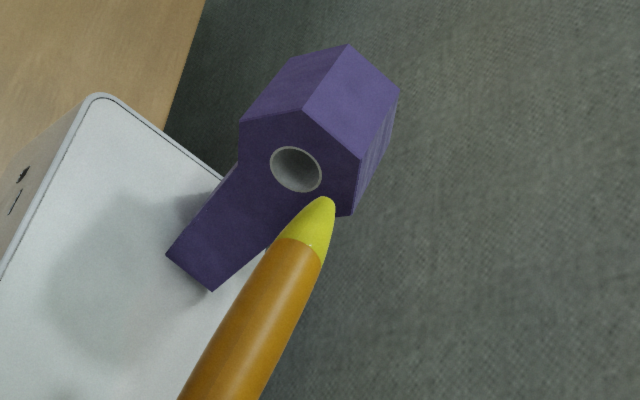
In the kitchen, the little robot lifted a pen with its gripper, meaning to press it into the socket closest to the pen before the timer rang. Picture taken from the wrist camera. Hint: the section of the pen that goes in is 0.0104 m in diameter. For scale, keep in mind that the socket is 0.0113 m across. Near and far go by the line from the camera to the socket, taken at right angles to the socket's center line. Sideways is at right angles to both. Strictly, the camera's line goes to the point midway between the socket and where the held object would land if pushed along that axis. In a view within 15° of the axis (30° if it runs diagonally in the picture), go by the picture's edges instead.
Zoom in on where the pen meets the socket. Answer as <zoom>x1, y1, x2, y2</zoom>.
<zoom>200, 110, 450, 360</zoom>
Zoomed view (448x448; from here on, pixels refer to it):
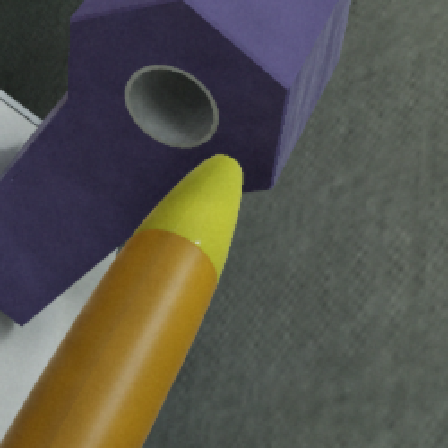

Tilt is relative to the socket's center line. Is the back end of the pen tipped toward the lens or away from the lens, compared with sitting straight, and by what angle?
Away from the lens, 5.3°

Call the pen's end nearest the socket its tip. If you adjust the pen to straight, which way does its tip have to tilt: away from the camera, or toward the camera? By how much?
Away from the camera, 5.3 degrees

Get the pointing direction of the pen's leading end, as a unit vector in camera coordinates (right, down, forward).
[0.37, -0.66, 0.65]

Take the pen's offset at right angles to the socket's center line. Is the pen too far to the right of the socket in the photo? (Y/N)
Y

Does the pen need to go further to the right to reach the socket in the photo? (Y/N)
N

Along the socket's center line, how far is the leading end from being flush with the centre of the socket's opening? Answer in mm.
10.3 mm

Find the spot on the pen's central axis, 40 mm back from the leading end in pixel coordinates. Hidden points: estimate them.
[76, 441]

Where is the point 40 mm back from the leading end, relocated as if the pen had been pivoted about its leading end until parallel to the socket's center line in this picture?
[81, 420]

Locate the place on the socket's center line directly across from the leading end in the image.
[139, 156]

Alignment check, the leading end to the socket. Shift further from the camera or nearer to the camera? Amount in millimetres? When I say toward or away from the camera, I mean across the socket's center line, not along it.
further, 6.0 mm

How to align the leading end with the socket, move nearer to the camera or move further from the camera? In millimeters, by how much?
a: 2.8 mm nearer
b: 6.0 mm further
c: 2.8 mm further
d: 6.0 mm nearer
b

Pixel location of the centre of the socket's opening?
[171, 107]

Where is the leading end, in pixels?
[226, 166]

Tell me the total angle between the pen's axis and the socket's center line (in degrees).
5.4°
